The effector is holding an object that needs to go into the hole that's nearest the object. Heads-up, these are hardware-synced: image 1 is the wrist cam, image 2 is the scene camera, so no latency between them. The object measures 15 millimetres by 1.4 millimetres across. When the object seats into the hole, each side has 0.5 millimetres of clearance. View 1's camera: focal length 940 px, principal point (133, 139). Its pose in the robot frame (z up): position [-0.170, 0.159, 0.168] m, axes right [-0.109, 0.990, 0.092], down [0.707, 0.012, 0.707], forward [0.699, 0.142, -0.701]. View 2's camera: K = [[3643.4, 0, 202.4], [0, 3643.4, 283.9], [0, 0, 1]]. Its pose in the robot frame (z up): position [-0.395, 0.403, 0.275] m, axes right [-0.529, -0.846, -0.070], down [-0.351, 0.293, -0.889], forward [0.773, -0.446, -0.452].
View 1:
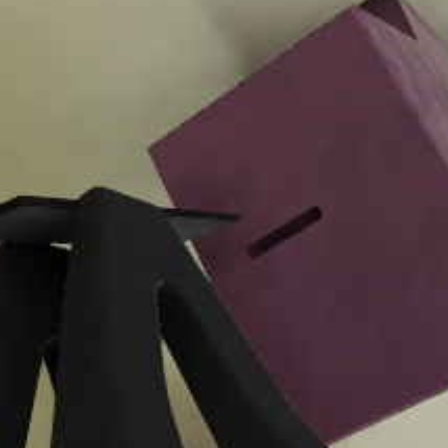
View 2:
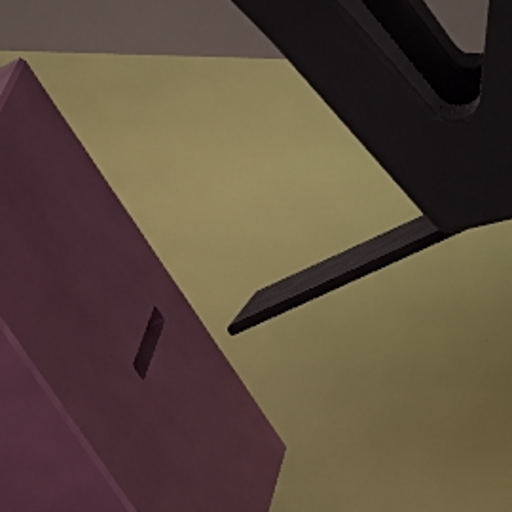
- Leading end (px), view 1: (205, 230)
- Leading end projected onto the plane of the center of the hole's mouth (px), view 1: (228, 230)
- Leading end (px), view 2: (242, 314)
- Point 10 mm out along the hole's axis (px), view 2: (216, 309)
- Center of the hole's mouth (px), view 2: (149, 342)
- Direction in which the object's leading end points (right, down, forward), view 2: [-0.85, 0.39, 0.36]
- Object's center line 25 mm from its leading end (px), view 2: (414, 235)
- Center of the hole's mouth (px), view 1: (283, 232)

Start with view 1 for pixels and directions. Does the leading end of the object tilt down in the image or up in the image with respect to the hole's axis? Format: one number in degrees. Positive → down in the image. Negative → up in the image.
1

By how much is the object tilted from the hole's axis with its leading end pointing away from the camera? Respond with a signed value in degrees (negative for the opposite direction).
0
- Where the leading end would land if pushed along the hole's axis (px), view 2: (185, 341)

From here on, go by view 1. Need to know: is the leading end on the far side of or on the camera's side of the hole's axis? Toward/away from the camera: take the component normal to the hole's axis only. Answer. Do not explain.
Far side

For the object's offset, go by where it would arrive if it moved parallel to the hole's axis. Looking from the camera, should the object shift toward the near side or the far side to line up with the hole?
Near side

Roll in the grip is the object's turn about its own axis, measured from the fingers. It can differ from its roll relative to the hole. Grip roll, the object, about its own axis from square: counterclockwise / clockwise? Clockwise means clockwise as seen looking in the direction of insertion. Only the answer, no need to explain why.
Clockwise
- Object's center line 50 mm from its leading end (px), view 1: (19, 220)
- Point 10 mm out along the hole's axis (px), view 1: (258, 232)

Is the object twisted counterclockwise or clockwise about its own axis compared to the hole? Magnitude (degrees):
Clockwise, 11°
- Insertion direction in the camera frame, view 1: [0.55, 0.08, 0.83]
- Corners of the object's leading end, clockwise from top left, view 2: (254, 291), (259, 300), (230, 337), (224, 328)

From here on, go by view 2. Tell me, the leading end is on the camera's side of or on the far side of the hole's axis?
Far side

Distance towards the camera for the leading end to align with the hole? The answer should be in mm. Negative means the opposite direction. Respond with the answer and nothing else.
11

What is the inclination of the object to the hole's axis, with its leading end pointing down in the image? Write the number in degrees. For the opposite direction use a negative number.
-1
